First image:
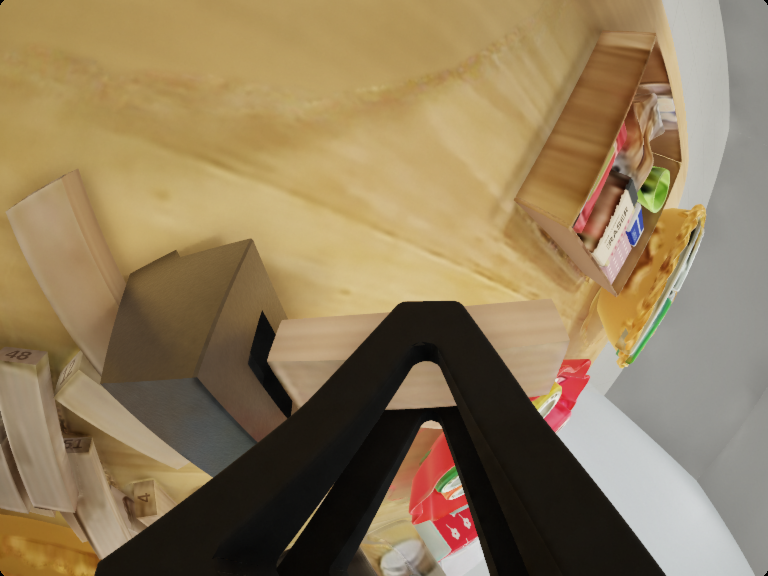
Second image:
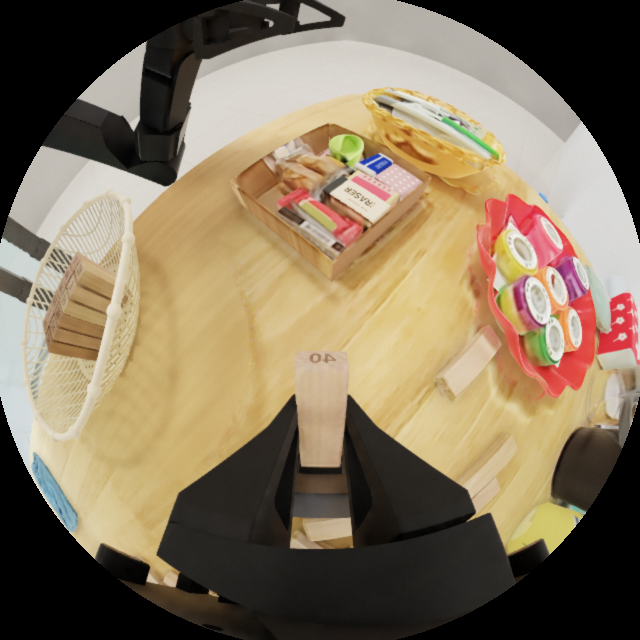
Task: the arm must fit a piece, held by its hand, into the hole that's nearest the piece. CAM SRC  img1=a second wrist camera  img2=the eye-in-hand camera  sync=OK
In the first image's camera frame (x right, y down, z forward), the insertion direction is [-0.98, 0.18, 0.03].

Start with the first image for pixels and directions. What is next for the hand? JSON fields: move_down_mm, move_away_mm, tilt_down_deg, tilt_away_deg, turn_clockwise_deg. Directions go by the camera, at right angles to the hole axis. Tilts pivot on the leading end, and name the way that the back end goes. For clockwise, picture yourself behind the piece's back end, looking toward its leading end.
{"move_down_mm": 0.0, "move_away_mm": -0.2, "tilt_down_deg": -6, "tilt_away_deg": 5, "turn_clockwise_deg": 0}
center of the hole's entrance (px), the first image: (275, 368)
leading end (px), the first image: (288, 366)
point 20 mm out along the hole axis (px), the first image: (349, 358)
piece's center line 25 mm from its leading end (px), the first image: (384, 363)
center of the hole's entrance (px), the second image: (320, 463)
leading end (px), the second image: (320, 458)
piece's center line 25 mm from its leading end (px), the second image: (321, 429)
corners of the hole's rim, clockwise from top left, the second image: (299, 452), (342, 452), (344, 474), (296, 473)
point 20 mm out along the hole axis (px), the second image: (320, 438)
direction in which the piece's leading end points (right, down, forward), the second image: [-0.01, 0.95, 0.31]
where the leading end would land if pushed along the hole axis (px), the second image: (320, 462)
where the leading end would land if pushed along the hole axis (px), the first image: (275, 368)

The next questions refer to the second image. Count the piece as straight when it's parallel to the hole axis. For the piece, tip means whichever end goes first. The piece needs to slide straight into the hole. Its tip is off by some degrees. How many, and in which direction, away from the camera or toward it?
8 degrees, away from the camera.

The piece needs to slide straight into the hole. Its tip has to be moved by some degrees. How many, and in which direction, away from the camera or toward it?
8 degrees, toward the camera.
